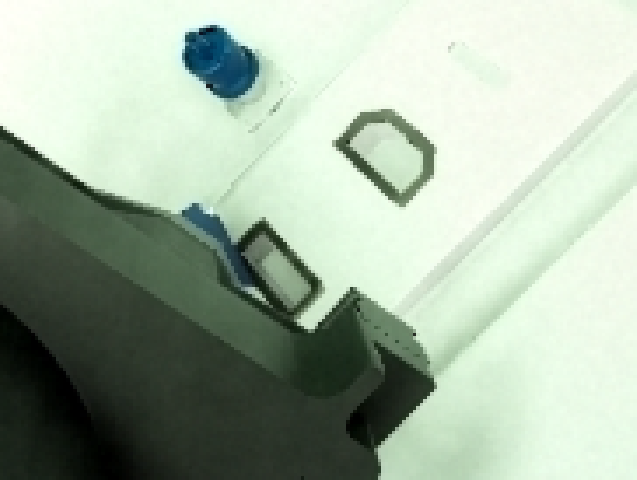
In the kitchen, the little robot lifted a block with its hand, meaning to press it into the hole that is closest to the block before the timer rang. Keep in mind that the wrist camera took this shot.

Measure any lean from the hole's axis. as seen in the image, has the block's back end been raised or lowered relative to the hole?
it's been lowered.
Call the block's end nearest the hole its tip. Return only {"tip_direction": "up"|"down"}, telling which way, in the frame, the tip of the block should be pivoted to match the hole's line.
{"tip_direction": "down"}
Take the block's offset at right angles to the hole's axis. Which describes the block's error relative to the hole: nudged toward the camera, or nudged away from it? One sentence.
It's nudged away from the camera.
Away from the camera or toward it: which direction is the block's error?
Away from the camera.
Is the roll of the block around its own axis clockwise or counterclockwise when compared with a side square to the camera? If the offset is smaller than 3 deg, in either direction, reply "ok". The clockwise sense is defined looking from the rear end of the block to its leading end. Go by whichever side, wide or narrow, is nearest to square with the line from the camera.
counterclockwise
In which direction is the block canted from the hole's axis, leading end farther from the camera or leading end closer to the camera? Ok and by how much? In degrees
5 deg farther
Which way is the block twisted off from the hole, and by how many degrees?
Clockwise, 16°
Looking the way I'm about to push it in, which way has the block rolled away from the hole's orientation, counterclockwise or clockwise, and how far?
Clockwise, 16°.
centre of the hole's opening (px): (275, 269)
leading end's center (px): (225, 257)
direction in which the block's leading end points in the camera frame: [0.57, 0.17, 0.80]
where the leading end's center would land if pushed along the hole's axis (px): (238, 263)
